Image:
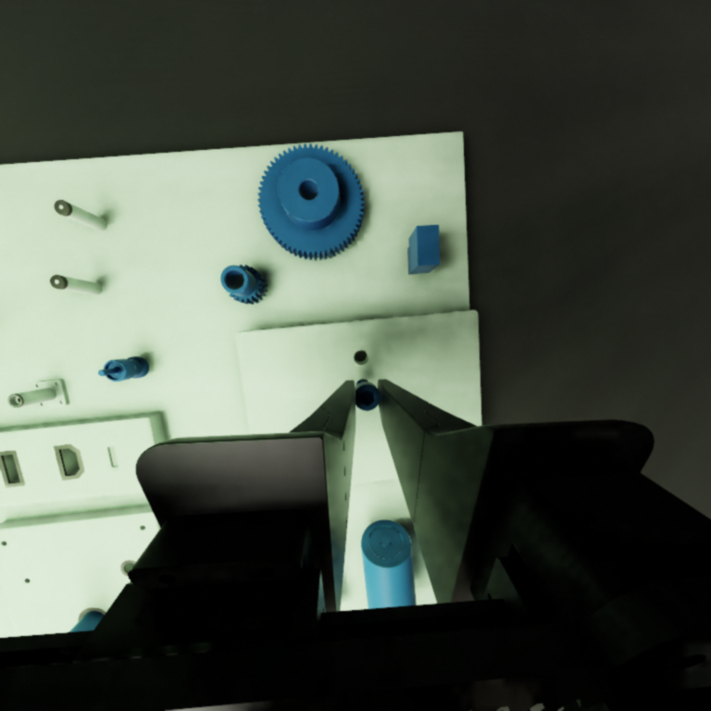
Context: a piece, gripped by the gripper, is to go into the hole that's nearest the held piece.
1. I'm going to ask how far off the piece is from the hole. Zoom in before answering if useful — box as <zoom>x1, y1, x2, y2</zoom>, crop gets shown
<zoom>310, 320, 420, 430</zoom>
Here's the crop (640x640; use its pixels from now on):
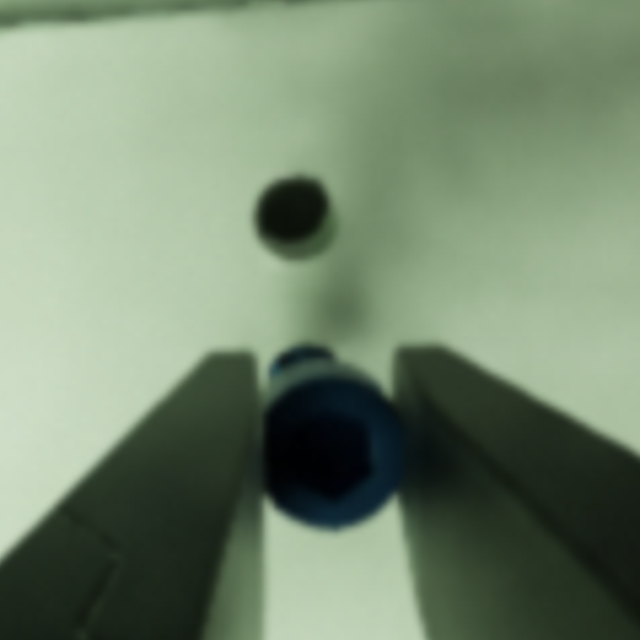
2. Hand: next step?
Shift the piece 0.5 mm left and 16.3 mm toward the top of the picture. Then guide it straight in.
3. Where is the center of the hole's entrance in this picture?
(297, 218)
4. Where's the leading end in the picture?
(305, 382)
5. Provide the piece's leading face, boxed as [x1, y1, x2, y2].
[266, 343, 345, 421]
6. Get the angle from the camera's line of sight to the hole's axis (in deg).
7.2
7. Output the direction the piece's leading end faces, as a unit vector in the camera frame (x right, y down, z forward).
[-0.03, -0.07, 1.00]
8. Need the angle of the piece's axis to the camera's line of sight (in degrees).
12.4
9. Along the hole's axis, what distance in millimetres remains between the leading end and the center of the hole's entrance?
Hard to tell when looking along the axis: probably 0 to 11 mm. A side view would help.
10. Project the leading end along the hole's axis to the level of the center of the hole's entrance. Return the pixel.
(301, 368)
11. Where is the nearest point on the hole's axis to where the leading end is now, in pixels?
(301, 224)
